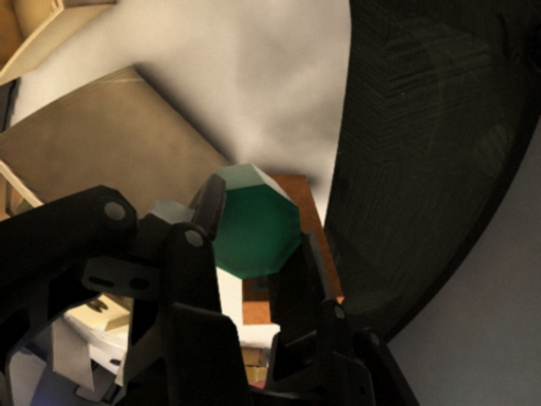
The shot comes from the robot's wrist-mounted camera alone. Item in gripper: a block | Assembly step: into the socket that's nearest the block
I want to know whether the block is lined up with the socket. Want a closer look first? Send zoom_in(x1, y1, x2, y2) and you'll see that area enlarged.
zoom_in(110, 136, 380, 406)
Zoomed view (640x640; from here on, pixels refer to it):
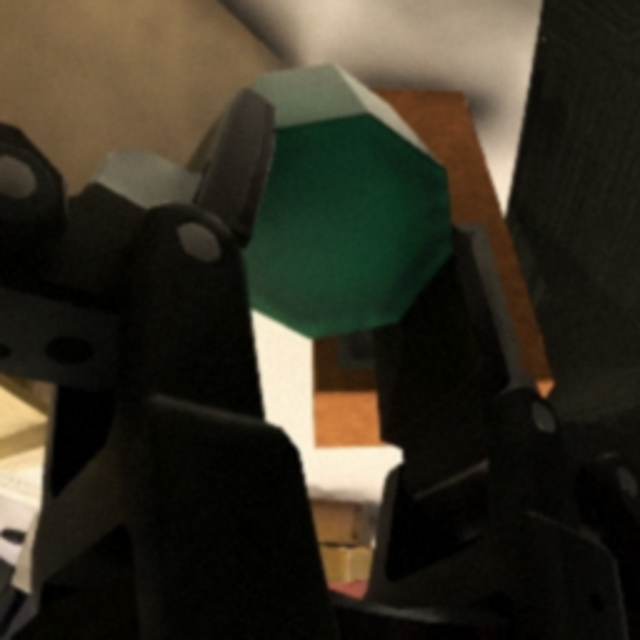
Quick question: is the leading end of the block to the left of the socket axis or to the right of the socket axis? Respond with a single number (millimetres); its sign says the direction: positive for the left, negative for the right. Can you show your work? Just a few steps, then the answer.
Leading end at x=337, y=274, socket at x=420, y=289
Gap along the axis ≈ 29.0 mm
Pushed straight in, it lands at x=333, y=353
Its miss has a component of 77.5 px to the left
Scale that way ≈ 4.09 px/mm
Offset = 77.5 / 4.09 = 18.9 mm
=> 18.9
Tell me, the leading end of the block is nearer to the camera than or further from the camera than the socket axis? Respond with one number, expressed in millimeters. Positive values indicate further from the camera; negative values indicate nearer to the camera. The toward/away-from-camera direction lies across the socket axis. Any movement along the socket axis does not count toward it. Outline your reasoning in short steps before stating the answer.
Leading end at x=337, y=274, socket at x=420, y=289
Gap along the axis ≈ 29.0 mm
Pushed straight in, it lands at x=333, y=353
Its miss has a component of 76.2 px nearer to the camera
Scale that way ≈ 3.28 px/mm
Offset = 76.2 / 3.28 = 23.2 mm
=> -23.2
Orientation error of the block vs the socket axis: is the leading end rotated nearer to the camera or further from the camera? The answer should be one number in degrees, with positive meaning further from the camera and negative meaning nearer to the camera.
-17
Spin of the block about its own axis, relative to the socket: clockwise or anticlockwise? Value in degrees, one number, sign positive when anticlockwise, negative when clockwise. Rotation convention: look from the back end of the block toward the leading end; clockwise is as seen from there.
7
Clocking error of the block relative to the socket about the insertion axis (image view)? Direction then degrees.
CCW 7 deg
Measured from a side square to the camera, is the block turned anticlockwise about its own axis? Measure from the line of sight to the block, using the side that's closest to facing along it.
Yes
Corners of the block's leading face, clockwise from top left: x=284, y=236, x=364, y=222, x=407, y=321, x=301, y=342
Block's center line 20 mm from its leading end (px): x=323, y=181
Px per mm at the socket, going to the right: 3.9
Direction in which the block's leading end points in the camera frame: [0.10, 0.93, 0.36]
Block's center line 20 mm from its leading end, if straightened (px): x=341, y=200
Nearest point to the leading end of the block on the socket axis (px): x=437, y=208
